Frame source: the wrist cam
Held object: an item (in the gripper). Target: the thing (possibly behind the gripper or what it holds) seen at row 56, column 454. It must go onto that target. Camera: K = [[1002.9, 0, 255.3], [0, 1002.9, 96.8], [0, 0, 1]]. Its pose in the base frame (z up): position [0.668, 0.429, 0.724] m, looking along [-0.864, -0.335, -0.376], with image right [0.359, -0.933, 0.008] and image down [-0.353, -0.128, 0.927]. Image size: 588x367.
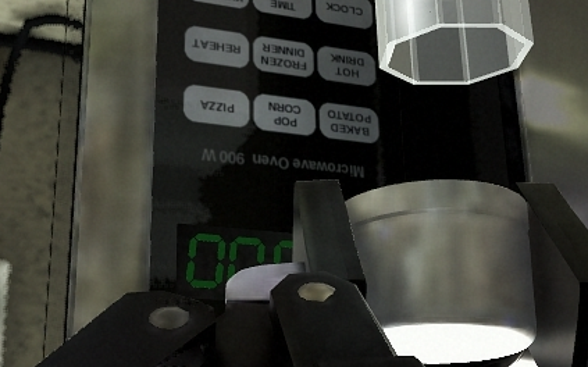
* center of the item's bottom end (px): (428, 213)
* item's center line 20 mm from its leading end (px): (437, 335)
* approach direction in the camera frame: [-0.01, -0.93, 0.38]
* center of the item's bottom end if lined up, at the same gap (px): (468, 208)
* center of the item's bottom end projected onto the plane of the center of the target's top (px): (417, 63)
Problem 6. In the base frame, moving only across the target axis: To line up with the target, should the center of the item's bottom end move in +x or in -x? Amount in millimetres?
+x, 4.9 mm
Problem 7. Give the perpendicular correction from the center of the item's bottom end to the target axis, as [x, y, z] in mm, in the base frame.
[4.9, -4.5, 0.0]
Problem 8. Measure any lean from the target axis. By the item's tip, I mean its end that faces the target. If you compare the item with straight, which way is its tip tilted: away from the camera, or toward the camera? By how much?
Away from the camera, 4 degrees
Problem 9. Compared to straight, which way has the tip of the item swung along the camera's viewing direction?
Away from the camera
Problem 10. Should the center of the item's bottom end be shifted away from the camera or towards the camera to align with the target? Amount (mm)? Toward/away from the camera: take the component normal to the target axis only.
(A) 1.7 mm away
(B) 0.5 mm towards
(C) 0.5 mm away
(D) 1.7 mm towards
D
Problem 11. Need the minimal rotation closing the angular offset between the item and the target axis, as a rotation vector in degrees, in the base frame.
[2, -4, 0]
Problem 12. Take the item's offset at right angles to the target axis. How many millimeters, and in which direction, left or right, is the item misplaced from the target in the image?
6.4 mm, left
